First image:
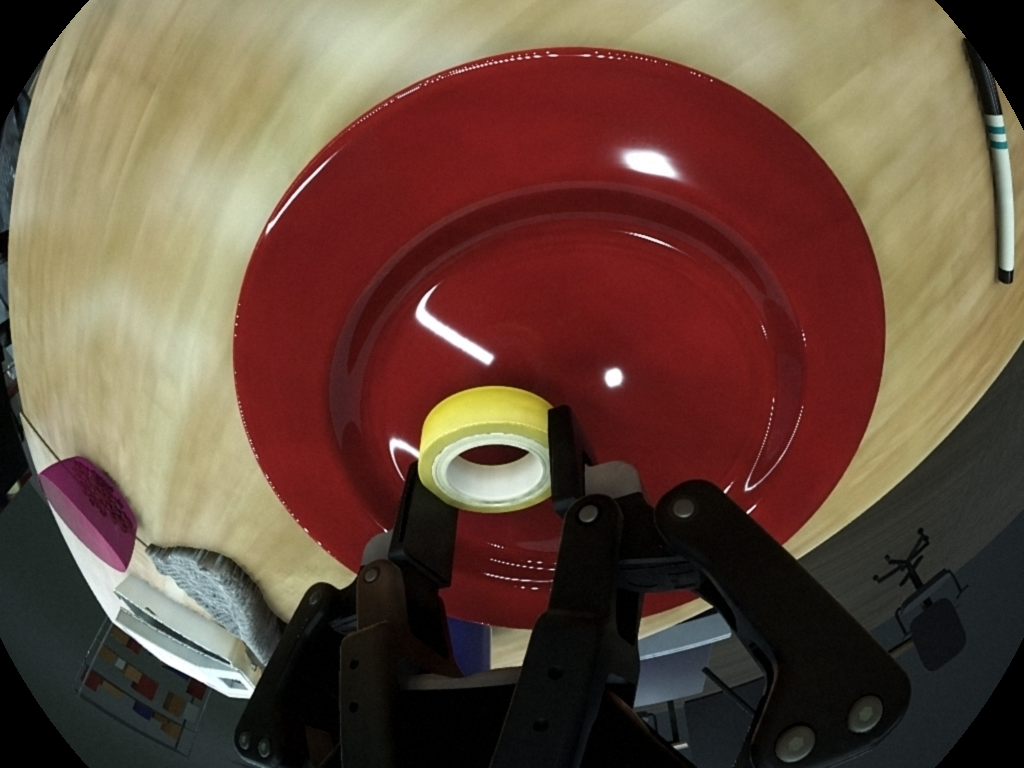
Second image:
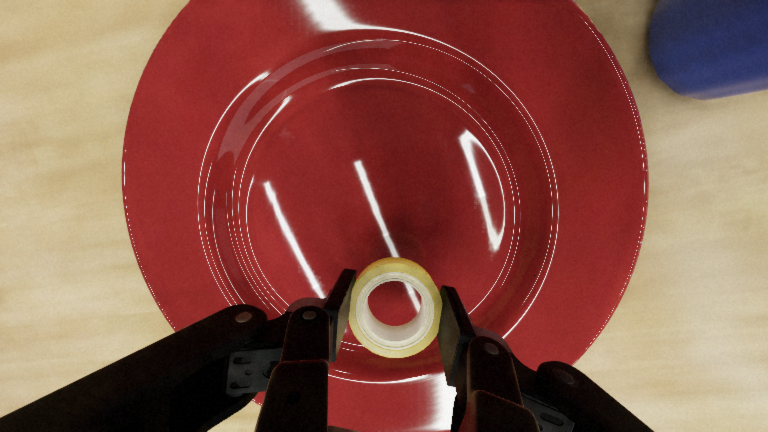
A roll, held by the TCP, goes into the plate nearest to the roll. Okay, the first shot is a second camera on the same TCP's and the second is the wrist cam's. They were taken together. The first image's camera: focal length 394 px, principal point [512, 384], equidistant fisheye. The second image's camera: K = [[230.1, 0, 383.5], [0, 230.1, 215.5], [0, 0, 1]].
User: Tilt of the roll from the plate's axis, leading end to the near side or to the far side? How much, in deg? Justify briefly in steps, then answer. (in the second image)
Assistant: Leading end at [394, 299]
10 mm back along its center line: [394, 307]
If it were straight, that would be at [393, 310]
The difference has a component of 3.6 px to the near side
At about 1.83 px/mm, that's 3.6 / 1.83 = 2.0 mm
Its back end leans asin(2.0 / 10) = 12° that way, so its leading end points to the far side
Answer: Far side, 12°
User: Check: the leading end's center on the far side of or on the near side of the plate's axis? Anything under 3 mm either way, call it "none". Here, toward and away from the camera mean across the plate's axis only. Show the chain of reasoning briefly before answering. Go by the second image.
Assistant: The second image: leading end at [394, 299], plate at [368, 236]
The first image: leading end at [493, 438], plate at [580, 466]
Let g be the gap along the axis, d the offset away from the second image's camera, and s the offset to the right in the second image
s ≈ 19.2 mm
In the second image it looks 24.9 mm out along the axis: 0.32 g + 0.92 d - 0.23 s = 24.9
In the first image it looks -13.1 mm out along the axis: 0.69 g - 0.7 d + 0.18 s = -13.1
Solving: g = 6.2 mm, d = 29.7 mm
Answer: Far side
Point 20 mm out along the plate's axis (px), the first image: [587, 508]
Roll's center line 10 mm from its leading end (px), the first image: [494, 463]
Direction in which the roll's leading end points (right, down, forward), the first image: [-0.06, -0.66, 0.75]
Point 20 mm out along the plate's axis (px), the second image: [362, 249]
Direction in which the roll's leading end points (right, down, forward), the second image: [0.03, -0.02, 1.00]
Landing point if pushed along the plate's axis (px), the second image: [394, 292]
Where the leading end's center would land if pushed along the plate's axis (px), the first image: [494, 426]
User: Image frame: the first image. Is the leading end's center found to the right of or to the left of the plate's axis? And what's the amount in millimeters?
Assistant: Left, 29.2 mm
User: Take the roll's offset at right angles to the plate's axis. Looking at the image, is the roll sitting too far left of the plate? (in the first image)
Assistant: Yes
